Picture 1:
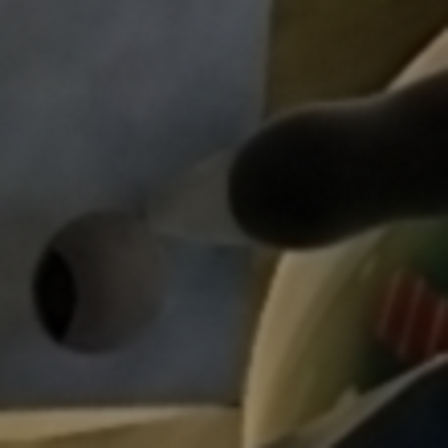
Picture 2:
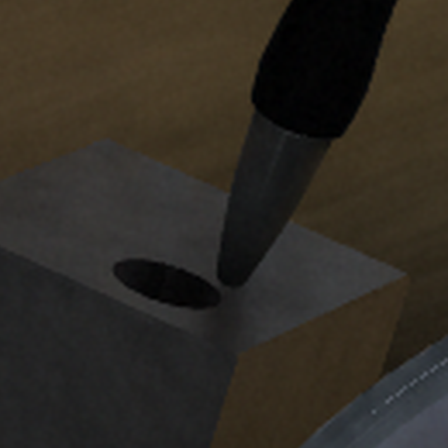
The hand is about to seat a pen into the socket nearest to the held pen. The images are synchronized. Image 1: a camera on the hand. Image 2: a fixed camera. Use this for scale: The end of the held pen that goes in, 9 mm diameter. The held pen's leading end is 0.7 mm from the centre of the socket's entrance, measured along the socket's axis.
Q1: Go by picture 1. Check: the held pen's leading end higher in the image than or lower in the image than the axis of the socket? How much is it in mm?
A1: Higher, 3.8 mm
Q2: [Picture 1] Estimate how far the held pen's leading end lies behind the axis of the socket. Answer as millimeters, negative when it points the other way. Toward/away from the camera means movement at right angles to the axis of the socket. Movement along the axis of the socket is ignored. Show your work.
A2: Picture 1: leading end at (160, 212), socket at (101, 281)
Picture 2: leading end at (228, 282), socket at (167, 283)
Let g be the gap along the axis, d the offset away from picture 1's camera, and s the offset downward in picture 1
s ≈ -3.8 mm
In picture 1 it looks 4.8 mm out along the axis: 0.39 g + 0.92 d + 0.02 s = 4.8
In picture 2 it looks 1.8 mm out along the axis: 0.94 g - 0.04 d - 0.34 s = 1.8
Solving: g = 0.8 mm, d = 5.0 mm
Answer: +5.0
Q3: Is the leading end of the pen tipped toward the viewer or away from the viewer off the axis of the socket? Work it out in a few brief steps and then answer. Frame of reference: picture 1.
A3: If it were straight, the pen would be seen about 24° from end-on
It's seen about 29° from end-on
Its tail end leans 29 - 24 = 5° away from the viewer, so its leading end points toward the viewer
Answer: Toward
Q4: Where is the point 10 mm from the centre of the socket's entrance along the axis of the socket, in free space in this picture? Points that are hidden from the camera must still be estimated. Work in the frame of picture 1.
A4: (158, 267)
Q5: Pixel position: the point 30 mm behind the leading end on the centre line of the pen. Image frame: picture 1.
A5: (377, 161)
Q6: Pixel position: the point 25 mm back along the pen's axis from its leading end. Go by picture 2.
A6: (326, 45)
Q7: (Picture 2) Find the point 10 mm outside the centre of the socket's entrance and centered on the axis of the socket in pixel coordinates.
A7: (197, 185)
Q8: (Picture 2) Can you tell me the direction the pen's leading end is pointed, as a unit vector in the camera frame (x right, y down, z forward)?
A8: [-0.37, 0.87, 0.31]
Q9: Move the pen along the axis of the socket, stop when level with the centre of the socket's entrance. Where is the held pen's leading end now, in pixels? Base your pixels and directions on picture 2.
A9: (226, 289)
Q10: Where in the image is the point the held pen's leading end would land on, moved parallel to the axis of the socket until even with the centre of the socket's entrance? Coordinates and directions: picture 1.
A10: (156, 214)
